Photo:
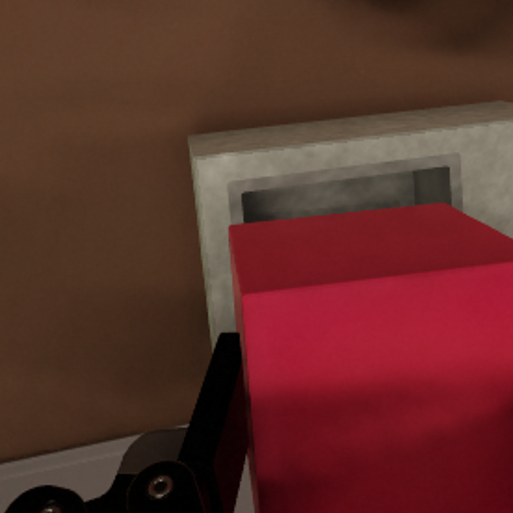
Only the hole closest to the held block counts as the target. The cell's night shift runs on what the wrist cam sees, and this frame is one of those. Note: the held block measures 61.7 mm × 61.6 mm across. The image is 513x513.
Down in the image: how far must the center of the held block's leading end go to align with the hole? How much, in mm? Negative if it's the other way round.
-4.8
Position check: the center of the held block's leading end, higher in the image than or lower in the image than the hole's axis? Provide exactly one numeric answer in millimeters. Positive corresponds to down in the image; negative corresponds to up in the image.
4.8
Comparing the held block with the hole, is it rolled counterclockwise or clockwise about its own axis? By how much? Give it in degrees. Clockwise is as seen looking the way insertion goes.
1 deg clockwise
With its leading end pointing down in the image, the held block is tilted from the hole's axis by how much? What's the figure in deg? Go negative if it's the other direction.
3
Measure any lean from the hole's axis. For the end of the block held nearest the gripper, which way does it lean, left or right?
left
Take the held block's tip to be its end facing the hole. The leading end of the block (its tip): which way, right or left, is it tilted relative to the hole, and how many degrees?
Right, 3°
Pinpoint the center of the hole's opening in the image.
(356, 281)
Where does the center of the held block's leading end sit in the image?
(346, 320)
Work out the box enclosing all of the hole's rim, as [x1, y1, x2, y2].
[240, 165, 460, 399]
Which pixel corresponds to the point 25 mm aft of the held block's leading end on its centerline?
(367, 355)
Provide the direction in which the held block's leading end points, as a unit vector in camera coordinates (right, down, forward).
[-0.18, -0.09, 0.98]
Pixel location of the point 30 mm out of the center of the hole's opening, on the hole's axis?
(386, 319)
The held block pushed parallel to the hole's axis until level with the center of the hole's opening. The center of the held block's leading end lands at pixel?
(332, 298)
